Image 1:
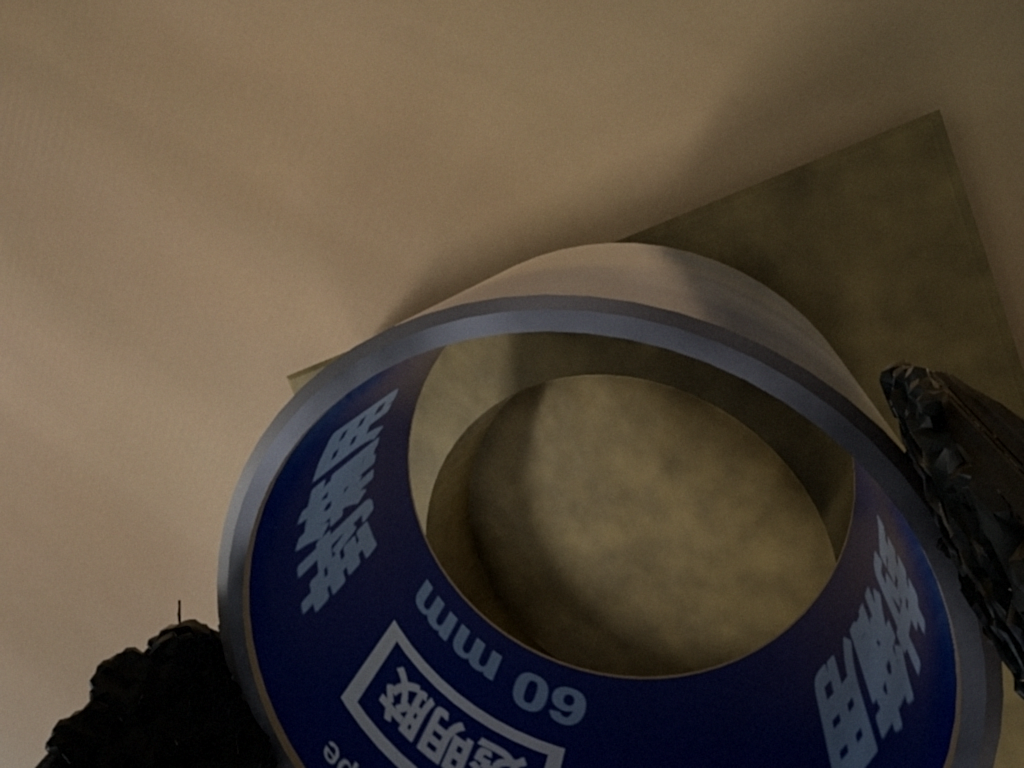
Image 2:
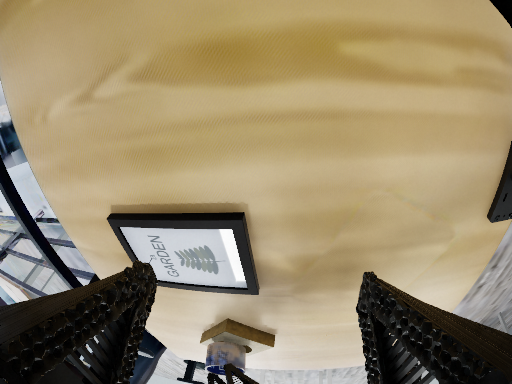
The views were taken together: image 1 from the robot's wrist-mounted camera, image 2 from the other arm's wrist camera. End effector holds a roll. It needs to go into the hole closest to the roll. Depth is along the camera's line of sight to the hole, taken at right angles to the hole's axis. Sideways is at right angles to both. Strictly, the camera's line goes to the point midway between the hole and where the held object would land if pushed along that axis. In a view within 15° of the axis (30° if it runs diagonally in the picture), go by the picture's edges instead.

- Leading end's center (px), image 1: (615, 486)
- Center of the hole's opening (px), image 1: (611, 578)
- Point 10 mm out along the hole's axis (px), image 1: (597, 603)
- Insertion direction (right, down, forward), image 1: [0.38, -0.24, 0.90]
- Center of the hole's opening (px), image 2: (233, 347)
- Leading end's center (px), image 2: (226, 349)
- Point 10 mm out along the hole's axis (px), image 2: (232, 351)
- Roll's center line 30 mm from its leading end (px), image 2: (225, 361)
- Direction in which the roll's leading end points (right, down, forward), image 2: [-0.01, -0.50, 0.87]
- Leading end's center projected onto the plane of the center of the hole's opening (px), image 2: (227, 343)
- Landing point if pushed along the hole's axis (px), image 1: (633, 459)
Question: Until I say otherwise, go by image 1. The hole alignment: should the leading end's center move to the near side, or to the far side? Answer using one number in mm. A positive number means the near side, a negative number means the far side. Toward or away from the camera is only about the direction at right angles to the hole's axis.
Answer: -24.9
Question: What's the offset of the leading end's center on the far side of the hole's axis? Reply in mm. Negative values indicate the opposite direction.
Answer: -24.9
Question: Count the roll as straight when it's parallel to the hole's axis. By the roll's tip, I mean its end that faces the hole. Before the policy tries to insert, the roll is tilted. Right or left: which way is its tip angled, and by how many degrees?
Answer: Left, 8 degrees
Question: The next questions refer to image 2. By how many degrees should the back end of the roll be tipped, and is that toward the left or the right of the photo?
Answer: 7°, toward the left.
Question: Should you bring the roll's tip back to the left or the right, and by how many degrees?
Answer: The right, 7°
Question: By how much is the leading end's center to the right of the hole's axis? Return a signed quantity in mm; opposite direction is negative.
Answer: -14.8
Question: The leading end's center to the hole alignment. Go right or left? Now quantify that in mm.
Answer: Right, 14.8 mm
